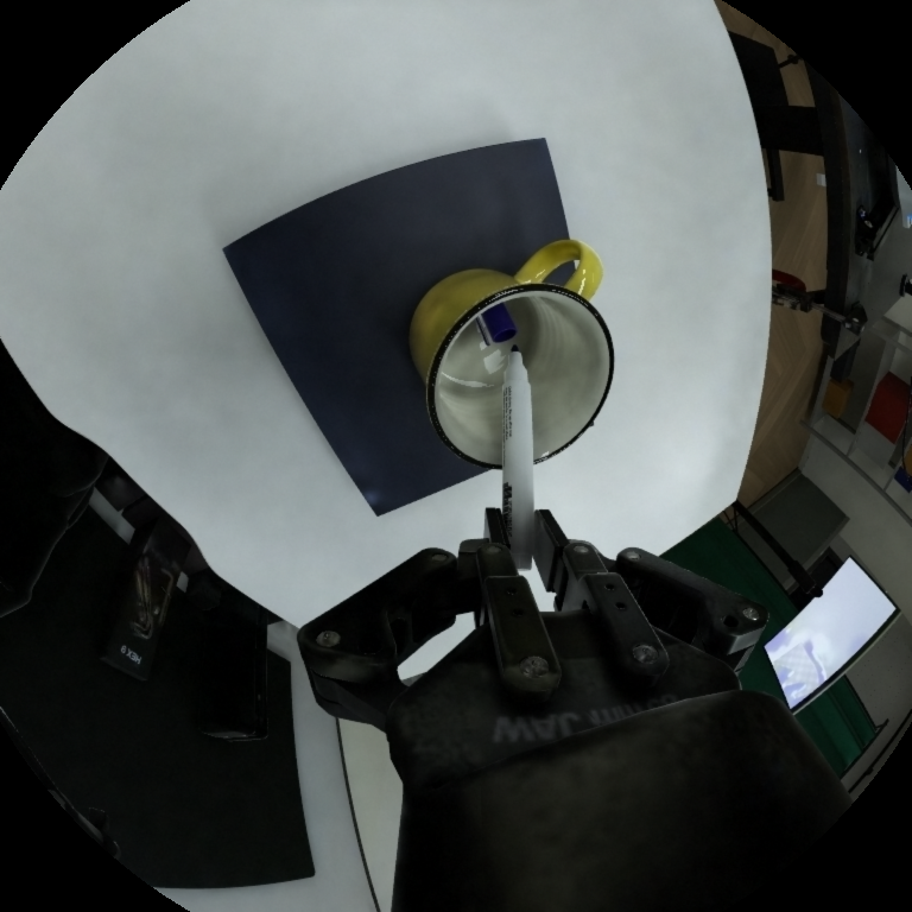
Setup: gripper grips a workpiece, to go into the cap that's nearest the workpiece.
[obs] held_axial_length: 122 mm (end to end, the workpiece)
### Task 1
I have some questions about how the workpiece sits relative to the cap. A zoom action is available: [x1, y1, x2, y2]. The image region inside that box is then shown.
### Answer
[470, 290, 590, 410]
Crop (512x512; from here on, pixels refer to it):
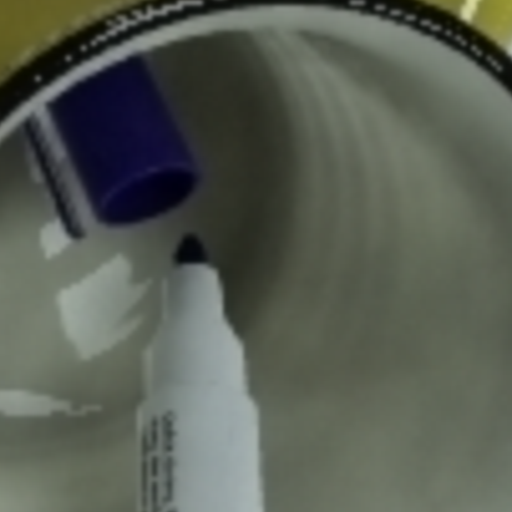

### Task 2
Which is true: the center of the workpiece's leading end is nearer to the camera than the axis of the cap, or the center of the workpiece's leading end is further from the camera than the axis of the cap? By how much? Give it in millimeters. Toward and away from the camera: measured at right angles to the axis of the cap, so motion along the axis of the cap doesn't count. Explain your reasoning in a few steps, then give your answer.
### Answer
Leading end at (189, 235), cap at (149, 196)
Gap along the axis ≈ 5.6 mm
Pushed straight in, it lands at (173, 201)
Its miss has a component of 13.8 px further from the camera
Scale that way ≈ 2.98 px/mm
Offset = 13.8 / 2.98 = 4.6 mm
So: 4.6 mm further

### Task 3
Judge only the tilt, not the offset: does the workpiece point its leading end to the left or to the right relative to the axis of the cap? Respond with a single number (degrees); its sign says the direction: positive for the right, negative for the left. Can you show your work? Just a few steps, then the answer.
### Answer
Leading end at (189, 235)
30 mm back along its center line: (197, 424)
If it were straight, that would be at (278, 435)
The difference has a component of 69.6 px to the left
At about 7.9 px/mm, that's 69.6 / 7.9 = 8.8 mm
Its back end leans asin(8.8 / 30) = 17° that way, so its leading end points to the right
So: 17

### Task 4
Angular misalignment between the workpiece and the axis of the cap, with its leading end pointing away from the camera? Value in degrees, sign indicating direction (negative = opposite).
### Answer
19

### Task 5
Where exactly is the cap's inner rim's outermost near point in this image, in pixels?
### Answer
(140, 178)

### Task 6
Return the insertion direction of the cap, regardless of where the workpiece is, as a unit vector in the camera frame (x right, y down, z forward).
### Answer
[-0.34, -0.93, 0.16]

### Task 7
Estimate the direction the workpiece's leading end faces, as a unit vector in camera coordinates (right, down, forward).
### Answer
[0.05, -0.93, 0.37]

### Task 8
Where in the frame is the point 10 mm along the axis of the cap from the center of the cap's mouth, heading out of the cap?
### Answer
(178, 260)

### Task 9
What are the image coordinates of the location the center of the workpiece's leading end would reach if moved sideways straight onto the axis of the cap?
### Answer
(165, 232)
